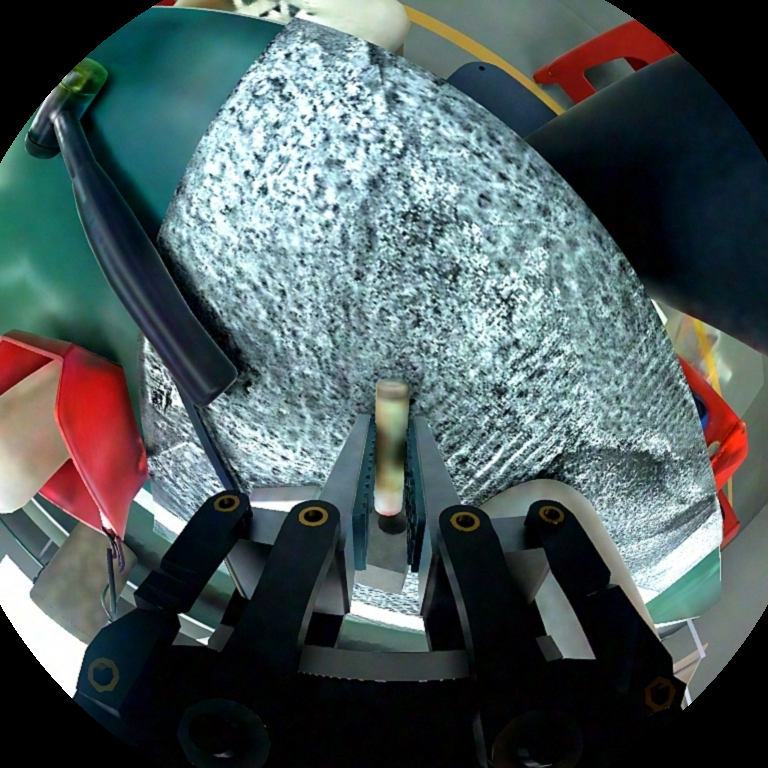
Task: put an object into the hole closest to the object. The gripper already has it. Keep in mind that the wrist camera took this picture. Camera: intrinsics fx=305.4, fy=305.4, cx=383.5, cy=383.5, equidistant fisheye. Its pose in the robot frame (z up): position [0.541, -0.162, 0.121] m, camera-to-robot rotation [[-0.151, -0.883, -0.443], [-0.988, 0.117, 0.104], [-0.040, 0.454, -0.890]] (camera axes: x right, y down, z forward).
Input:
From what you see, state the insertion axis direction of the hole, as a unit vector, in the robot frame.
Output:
[-0.99, 0.17, 0.00]

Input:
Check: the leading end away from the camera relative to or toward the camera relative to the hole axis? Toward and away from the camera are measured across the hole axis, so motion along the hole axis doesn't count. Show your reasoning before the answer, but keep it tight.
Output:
Leading end at (388, 508), hole at (393, 522)
Gap along the axis ≈ 1.9 mm
Pushed straight in, it lands at (388, 510)
Its miss has a component of 11.1 px away from the camera
Scale that way ≈ 1.66 px/mm
Offset = 11.1 / 1.66 = 6.7 mm
Answer: Away

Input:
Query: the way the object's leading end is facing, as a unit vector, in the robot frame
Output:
[-0.98, 0.17, 0.14]

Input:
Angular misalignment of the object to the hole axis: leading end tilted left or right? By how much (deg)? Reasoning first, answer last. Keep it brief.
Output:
Leading end at (388, 508)
50 mm back along its center line: (392, 410)
If it were straight, that would be at (392, 420)
The difference has a component of 0.8 px left
At about 2.66 px/mm, that's 0.8 / 2.66 = 0.3 mm
Its rear end leans asin(0.3 / 50) = 0° that way
Answer: 0 deg

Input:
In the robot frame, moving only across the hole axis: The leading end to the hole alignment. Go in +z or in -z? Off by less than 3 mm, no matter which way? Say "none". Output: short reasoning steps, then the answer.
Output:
Move right ≈ 2.7 mm, along [-0.17, -0.98, 0.02]
Move away from the camera ≈ -6.7 mm, along [0.00, -0.02, -1.00]
z: 2.7 × 0.02 + -6.7 × -1.0 = 6.8 mm
Answer: +z

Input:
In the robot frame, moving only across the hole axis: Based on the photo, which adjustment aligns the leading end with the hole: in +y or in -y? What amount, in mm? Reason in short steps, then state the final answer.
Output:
Move right ≈ 2.7 mm, along [-0.17, -0.98, 0.02]
Move away from the camera ≈ -6.7 mm, along [0.00, -0.02, -1.00]
y: 2.7 × -0.98 + -6.7 × -0.02 = -2.5 mm
Answer: -y, 2.5 mm

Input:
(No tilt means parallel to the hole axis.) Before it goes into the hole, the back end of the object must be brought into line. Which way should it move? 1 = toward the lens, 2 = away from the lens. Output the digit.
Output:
1

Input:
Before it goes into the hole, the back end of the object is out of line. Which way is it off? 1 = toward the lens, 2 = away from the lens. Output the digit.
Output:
2

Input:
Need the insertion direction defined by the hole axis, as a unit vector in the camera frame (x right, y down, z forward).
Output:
[-0.02, 0.89, 0.45]

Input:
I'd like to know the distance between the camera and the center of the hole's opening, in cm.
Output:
14.3 cm

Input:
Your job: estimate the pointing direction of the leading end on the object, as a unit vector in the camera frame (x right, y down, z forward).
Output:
[-0.02, 0.95, 0.32]

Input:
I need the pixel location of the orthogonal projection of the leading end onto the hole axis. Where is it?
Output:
(393, 519)
